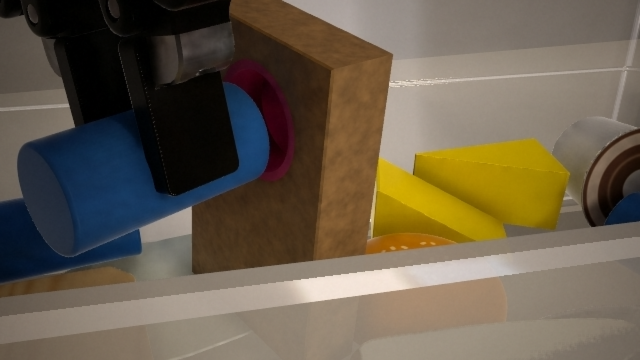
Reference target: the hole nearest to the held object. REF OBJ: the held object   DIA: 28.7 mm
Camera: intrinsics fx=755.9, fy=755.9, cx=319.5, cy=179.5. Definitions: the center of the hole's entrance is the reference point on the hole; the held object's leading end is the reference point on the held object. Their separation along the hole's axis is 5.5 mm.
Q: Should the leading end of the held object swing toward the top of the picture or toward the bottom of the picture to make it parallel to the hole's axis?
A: down
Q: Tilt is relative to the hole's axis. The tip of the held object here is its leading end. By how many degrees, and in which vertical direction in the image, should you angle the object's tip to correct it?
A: 3° down
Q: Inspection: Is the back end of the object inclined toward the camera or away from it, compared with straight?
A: The back end is inclined 3° toward the camera.
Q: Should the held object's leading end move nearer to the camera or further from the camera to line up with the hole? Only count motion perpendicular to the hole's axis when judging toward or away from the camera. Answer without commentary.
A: nearer
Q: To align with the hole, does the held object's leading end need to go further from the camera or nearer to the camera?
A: nearer
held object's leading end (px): (237, 131)
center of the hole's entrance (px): (255, 121)
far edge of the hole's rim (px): (230, 128)
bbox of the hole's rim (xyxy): [226, 68, 288, 172]
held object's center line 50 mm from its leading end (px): (74, 190)
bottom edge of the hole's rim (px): (270, 172)
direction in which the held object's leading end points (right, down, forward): [0.72, -0.33, 0.62]
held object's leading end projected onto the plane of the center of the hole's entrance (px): (253, 126)
